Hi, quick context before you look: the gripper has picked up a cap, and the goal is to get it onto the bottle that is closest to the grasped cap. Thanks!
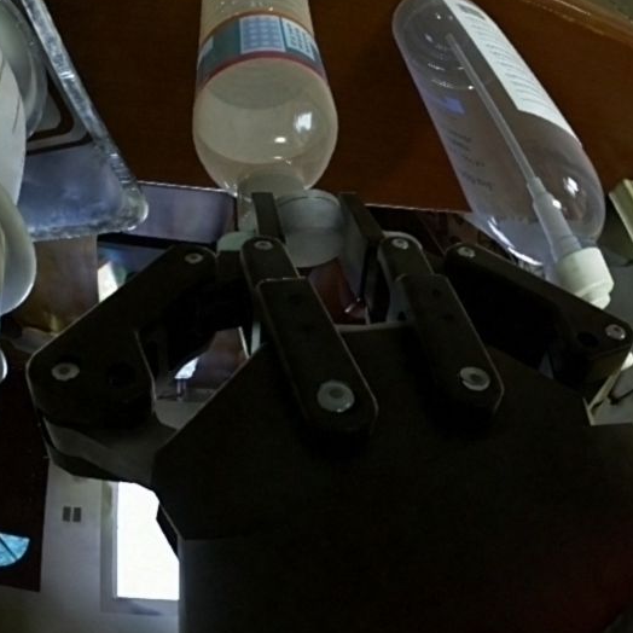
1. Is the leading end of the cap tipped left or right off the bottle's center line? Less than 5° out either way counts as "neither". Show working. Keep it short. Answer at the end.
Leading end at (303, 212)
10 mm back along its center line: (306, 235)
If it were straight, that would be at (306, 235)
The difference has a component of 0.5 px right
At about 2.94 px/mm, that's 0.5 / 2.94 = 0.2 mm
Its rear end leans asin(0.2 / 10) = 1° that way, so its leading end points left
Answer: neither
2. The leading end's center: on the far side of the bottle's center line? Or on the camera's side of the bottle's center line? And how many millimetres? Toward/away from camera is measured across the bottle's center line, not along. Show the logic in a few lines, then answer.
Leading end at (303, 212), bottle at (273, 224)
Gap along the axis ≈ 1.8 mm
Pushed straight on, it lands at (302, 208)
Its miss has a component of 12.2 px towards the camera
Scale that way ≈ 1.64 px/mm
Offset = 12.2 / 1.64 = 7.4 mm
Answer: camera's side, 7.4 mm
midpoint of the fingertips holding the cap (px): (302, 214)
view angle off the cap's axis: 53°
